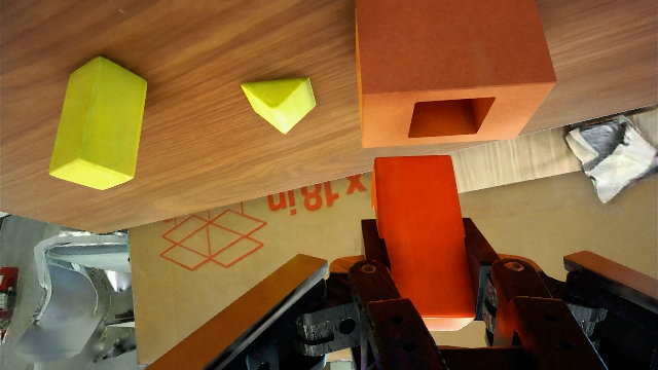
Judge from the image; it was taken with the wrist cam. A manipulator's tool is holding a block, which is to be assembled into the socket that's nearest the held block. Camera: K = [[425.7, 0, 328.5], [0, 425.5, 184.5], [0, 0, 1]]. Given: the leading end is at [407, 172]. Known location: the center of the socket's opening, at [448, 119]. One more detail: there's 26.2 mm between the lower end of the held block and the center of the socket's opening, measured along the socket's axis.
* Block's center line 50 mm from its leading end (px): [421, 295]
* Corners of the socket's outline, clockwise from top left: [415, 102], [496, 96], [476, 134], [407, 138]
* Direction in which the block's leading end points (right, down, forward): [-0.01, -0.89, 0.46]
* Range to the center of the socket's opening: 19.6 cm
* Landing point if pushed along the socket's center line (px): [401, 116]
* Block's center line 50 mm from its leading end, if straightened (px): [421, 298]
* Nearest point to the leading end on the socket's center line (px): [456, 174]
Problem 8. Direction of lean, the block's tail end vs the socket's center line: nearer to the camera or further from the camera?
Nearer
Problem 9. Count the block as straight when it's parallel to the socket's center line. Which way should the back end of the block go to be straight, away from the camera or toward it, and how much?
Away from the camera, 6 degrees.
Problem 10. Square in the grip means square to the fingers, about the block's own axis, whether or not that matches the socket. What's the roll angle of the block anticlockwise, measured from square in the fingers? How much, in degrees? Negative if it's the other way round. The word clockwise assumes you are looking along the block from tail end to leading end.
0
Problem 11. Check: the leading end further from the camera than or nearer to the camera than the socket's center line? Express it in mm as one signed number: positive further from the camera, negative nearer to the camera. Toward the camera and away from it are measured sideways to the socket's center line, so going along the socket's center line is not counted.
-9.1
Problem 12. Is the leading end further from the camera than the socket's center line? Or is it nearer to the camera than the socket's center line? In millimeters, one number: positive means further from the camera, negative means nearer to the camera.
-9.1
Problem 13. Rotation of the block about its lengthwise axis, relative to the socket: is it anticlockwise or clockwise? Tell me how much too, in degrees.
Clockwise, 2 deg
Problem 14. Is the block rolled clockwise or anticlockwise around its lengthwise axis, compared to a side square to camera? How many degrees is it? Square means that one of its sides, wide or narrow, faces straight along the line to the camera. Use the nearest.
Clockwise, 10 deg
